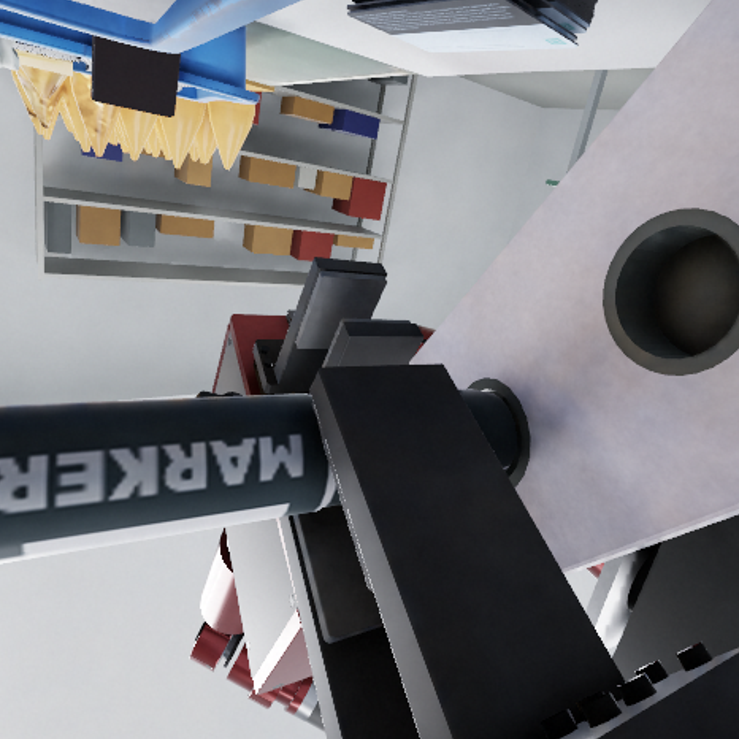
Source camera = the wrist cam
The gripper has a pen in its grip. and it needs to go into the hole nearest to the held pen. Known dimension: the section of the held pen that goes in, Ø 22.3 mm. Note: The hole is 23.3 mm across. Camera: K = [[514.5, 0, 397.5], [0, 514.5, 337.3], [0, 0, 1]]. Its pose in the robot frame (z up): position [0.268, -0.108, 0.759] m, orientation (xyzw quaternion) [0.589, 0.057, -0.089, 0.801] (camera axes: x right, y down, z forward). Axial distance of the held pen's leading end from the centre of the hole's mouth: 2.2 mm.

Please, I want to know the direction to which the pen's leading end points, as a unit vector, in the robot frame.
[0.83, -0.55, 0.00]
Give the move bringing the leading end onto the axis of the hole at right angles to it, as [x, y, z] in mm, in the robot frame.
[-0.8, -1.2, 1.5]
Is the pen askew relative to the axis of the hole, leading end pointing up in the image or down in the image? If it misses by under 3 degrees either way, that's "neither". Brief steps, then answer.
Leading end at [487, 433]
50 mm back along its center line: [296, 452]
If it were straight, that would be at [295, 451]
The difference has a component of 1.0 px down in the image
At about 5.06 px/mm, that's 1.0 / 5.06 = 0.2 mm
Its rear end leans asin(0.2 / 50) = 0° that way
Answer: neither
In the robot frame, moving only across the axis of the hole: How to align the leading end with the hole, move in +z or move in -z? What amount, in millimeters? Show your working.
Move down in the image ≈ 0.4 mm, along [0.30, 0.47, 0.83]
Move away from the camera ≈ 2.0 mm, along [-0.45, -0.70, 0.55]
z: 0.4 × 0.83 + 2.0 × 0.55 = 1.4 mm
Answer: 1.4 mm +z
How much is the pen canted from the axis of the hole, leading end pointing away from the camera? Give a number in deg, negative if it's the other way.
1
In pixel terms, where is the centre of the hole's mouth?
[489, 435]
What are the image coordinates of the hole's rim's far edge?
[461, 437]
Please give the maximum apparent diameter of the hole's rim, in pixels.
94
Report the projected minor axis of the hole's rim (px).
59
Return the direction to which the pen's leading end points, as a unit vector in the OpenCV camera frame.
[0.86, 0.02, 0.52]
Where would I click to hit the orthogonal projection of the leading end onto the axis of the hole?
[482, 435]
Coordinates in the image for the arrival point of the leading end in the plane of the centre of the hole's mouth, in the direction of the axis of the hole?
[493, 432]
